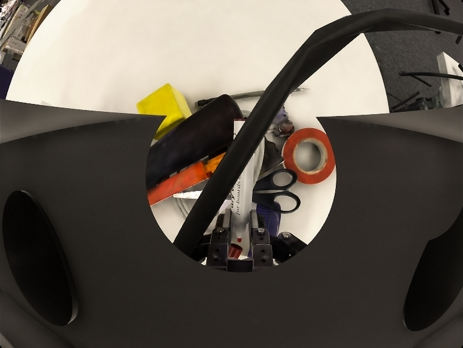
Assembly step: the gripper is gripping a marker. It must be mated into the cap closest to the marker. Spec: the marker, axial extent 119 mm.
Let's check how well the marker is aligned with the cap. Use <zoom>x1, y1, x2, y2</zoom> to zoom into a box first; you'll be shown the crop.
<zoom>190, 190, 290, 290</zoom>
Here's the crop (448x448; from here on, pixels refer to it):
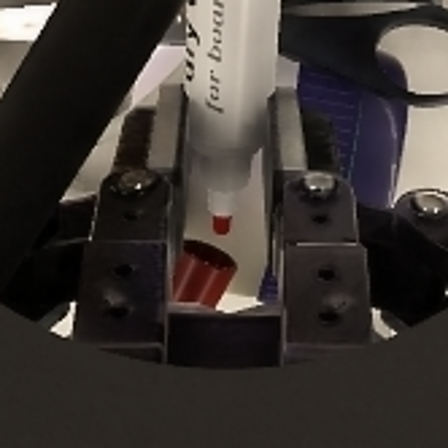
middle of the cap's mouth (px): (209, 254)
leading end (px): (221, 233)
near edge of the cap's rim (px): (205, 262)
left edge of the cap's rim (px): (184, 242)
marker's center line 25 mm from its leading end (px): (226, 136)
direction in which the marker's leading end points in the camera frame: [-0.03, 0.97, 0.23]
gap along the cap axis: 6.5 mm
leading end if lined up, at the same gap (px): (220, 230)
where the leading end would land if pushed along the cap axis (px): (209, 257)

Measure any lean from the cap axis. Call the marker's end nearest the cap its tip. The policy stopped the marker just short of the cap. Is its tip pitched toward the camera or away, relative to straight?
Its tip is pitched away from the camera.

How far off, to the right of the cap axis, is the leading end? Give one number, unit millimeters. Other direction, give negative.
0.3

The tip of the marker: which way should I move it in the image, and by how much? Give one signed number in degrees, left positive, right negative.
18.4°
